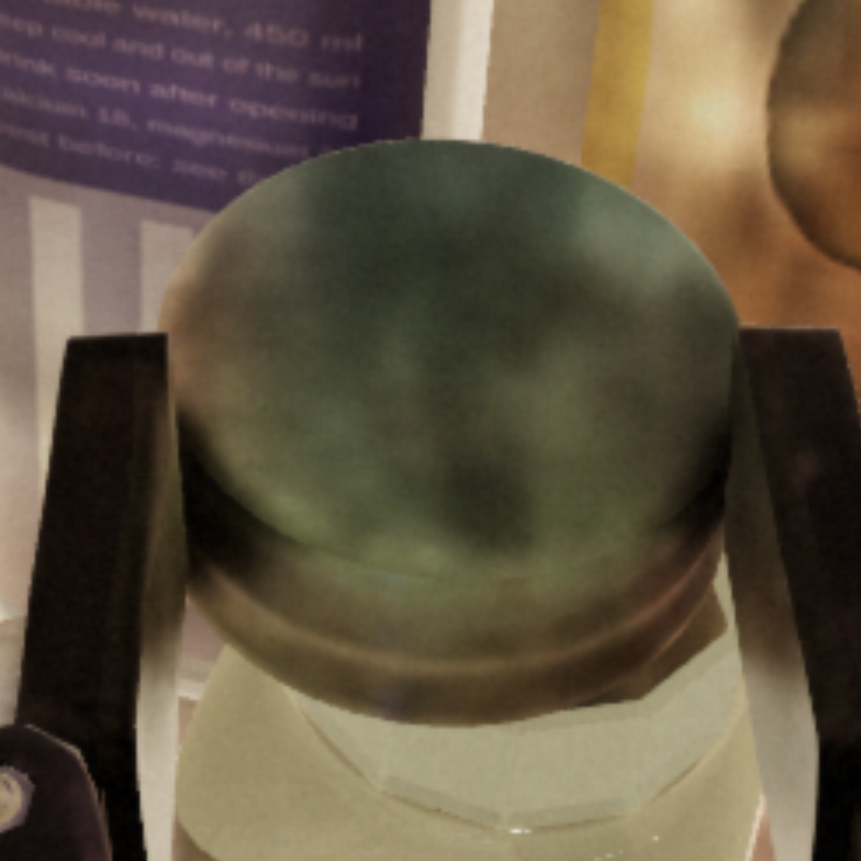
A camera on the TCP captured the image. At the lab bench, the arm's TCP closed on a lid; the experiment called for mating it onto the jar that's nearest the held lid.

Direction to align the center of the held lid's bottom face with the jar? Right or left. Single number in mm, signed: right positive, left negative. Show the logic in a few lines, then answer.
Leading end at [437, 476], jar at [516, 516]
Gap along the axis ≈ 6.5 mm
Pushed straight on, it lands at [432, 530]
Its miss has a component of 81.9 px left
Scale that way ≈ 12.78 px/mm
Offset = 81.9 / 12.78 = 6.4 mm
=> 6.4

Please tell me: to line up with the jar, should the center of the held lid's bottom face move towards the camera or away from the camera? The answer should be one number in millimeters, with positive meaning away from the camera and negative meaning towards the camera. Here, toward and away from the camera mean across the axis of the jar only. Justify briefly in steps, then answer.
Leading end at [437, 476], jar at [516, 516]
Gap along the axis ≈ 6.5 mm
Pushed straight on, it lands at [432, 530]
Its miss has a component of 25.1 px towards the camera
Scale that way ≈ 10.2 px/mm
Offset = 25.1 / 10.2 = 2.5 mm
=> 2.5
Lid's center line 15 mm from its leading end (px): [445, 340]
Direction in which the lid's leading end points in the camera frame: [0.02, 0.82, 0.57]
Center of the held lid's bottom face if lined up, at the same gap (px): [522, 462]
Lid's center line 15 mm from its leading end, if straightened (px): [447, 343]
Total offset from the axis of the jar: 6.9 mm
